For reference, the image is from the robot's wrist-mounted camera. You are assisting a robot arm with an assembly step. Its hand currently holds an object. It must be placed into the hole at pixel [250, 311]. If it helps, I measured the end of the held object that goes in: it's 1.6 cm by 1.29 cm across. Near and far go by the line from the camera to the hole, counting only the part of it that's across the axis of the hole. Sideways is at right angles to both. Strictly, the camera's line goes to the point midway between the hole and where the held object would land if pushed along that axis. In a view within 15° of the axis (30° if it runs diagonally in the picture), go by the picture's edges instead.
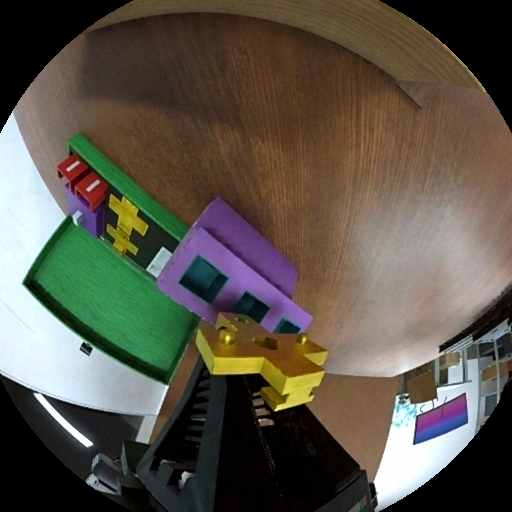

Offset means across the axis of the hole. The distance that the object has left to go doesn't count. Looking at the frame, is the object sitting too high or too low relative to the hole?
Too low
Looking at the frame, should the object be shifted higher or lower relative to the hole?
Higher
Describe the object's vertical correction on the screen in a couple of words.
Move it up
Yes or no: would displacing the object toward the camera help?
No
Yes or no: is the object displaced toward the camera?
Yes
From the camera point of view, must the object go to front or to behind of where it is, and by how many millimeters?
To behind, 5 mm
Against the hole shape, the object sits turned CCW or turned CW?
CCW
